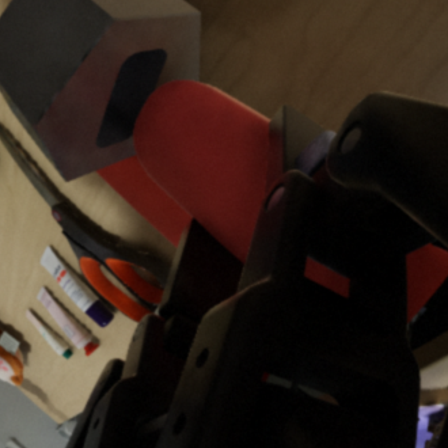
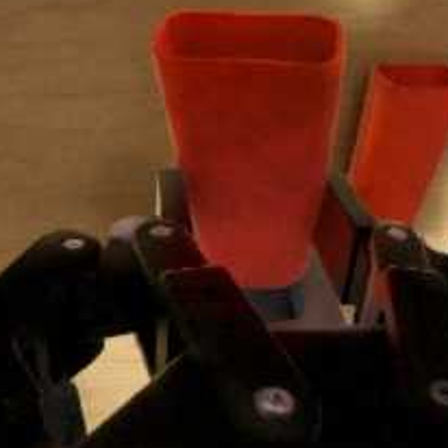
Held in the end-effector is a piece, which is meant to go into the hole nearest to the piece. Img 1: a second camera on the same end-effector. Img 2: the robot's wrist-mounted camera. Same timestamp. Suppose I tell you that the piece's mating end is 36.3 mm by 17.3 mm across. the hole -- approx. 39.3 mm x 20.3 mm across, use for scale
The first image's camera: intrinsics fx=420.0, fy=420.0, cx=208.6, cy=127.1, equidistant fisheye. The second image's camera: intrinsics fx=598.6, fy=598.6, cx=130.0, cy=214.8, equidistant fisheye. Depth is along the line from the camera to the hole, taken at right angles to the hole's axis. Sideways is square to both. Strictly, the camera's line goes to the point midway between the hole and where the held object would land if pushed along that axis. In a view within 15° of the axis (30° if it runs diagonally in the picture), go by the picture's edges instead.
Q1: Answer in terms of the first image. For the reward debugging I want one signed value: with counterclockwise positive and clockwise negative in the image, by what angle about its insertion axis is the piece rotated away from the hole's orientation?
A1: -20°
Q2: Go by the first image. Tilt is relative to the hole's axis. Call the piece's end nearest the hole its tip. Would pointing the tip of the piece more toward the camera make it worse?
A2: No
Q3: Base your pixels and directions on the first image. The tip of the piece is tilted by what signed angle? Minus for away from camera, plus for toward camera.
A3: -3°
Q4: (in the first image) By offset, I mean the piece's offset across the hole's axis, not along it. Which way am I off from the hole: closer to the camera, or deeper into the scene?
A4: Deeper into the scene.
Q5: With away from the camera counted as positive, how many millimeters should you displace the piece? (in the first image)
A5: -10.0 mm
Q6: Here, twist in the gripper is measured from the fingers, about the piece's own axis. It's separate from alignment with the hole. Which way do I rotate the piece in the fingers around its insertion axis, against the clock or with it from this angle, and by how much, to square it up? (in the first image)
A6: Against the clock, 11°
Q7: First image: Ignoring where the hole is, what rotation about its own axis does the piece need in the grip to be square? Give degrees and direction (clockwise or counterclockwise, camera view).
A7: 11° counterclockwise
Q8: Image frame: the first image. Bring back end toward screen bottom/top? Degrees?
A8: Toward screen bottom, 5°
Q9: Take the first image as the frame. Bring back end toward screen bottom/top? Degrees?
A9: Toward screen bottom, 5°
